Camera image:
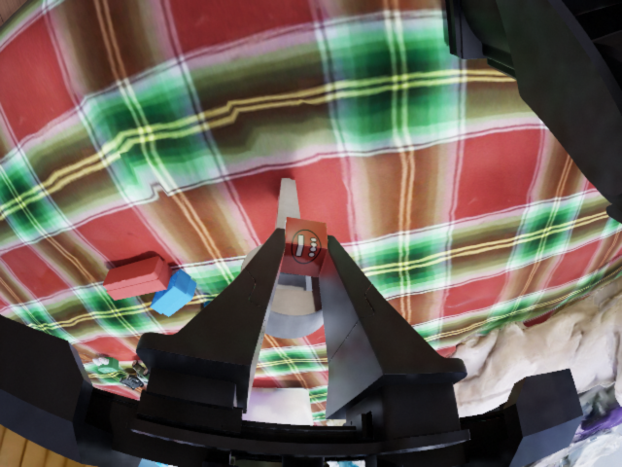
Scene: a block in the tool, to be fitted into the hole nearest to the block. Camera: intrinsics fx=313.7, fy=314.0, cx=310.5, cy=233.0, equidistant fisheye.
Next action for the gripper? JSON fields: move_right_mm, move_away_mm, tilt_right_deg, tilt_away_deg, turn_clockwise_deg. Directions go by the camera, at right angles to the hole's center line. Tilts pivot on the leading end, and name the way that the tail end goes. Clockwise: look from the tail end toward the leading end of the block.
{"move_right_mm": -2.3, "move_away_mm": -4.1, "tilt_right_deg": 0, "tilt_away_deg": -1, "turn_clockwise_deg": -3}
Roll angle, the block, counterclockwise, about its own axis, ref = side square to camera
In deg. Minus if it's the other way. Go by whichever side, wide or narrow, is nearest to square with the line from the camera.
9
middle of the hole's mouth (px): (290, 274)
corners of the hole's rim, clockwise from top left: (270, 257), (309, 261), (312, 291), (269, 287)
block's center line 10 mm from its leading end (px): (303, 244)
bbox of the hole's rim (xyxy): [269, 257, 312, 291]
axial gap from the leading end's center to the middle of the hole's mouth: 5.0 mm
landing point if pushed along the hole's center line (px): (297, 268)
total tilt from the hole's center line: 1 degree
